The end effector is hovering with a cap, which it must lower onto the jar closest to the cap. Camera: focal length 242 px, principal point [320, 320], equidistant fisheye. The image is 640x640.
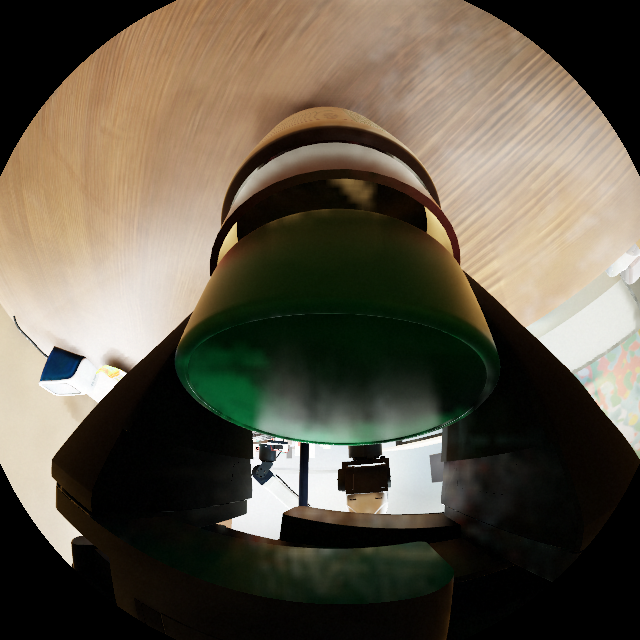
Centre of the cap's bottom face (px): [338, 337]
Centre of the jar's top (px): [337, 293]
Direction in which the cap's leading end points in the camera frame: [0.07, -0.75, 0.65]
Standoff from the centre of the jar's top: 5.7 mm
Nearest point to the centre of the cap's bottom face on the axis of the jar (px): [338, 313]
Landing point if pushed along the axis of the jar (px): [337, 318]
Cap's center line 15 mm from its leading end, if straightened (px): [341, 394]
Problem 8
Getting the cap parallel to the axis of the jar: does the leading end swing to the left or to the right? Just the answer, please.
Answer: Left
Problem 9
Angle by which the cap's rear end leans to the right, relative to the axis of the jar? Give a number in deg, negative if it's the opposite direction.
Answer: -4
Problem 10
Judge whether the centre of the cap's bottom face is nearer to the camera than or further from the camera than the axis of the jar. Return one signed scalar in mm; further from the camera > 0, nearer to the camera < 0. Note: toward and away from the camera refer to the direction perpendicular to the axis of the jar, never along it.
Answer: 10.1
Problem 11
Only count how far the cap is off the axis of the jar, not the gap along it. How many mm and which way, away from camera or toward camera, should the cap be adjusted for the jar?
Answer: 10.1 mm toward the camera.
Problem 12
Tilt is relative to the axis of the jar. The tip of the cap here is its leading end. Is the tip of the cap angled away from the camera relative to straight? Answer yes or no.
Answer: yes
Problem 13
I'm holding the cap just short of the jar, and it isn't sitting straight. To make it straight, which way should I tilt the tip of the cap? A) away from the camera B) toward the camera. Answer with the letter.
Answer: B
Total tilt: 8°
